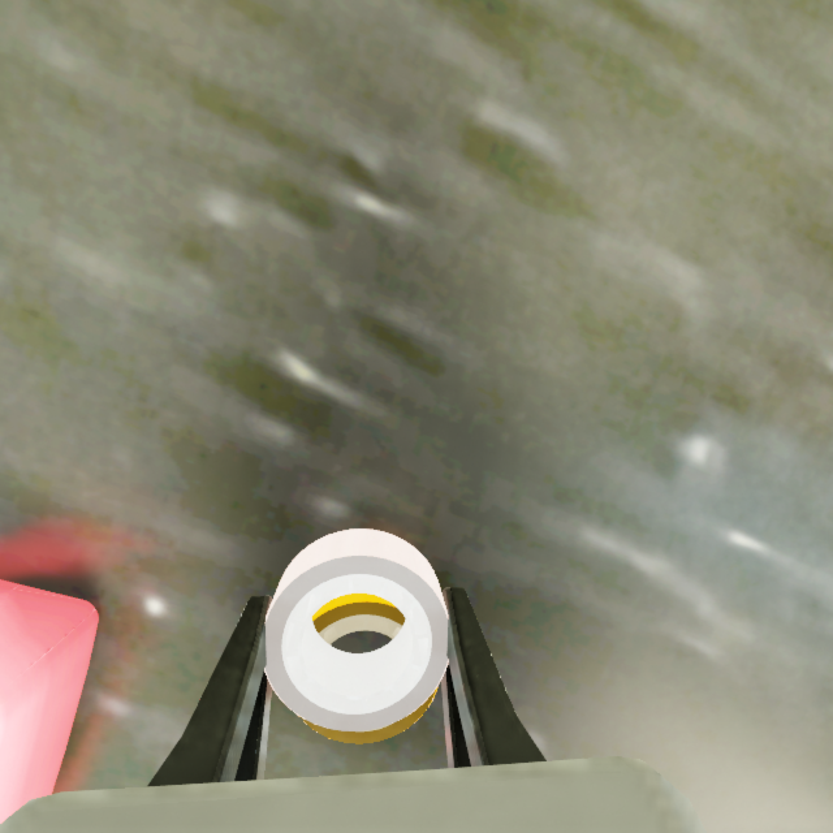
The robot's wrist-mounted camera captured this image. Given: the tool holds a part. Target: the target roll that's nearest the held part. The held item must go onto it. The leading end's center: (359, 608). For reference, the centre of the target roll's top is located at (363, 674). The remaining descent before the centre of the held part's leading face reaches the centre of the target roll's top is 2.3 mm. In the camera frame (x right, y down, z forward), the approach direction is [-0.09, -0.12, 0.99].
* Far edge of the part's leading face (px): (357, 686)
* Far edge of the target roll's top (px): (361, 745)
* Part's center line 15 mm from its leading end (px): (358, 640)
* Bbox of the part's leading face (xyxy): [275, 528, 441, 685]
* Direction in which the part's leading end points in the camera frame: [-0.09, -0.12, 0.99]
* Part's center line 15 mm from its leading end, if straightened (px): (358, 640)
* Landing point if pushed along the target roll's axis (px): (359, 604)
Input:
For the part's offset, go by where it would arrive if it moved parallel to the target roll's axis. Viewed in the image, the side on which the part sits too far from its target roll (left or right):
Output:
Left
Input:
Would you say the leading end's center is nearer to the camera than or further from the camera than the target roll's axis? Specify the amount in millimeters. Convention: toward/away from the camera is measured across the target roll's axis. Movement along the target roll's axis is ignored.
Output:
Nearer, 20 mm
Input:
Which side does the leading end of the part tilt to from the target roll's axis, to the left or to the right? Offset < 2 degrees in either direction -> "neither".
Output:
neither
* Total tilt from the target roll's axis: 0.2 degrees
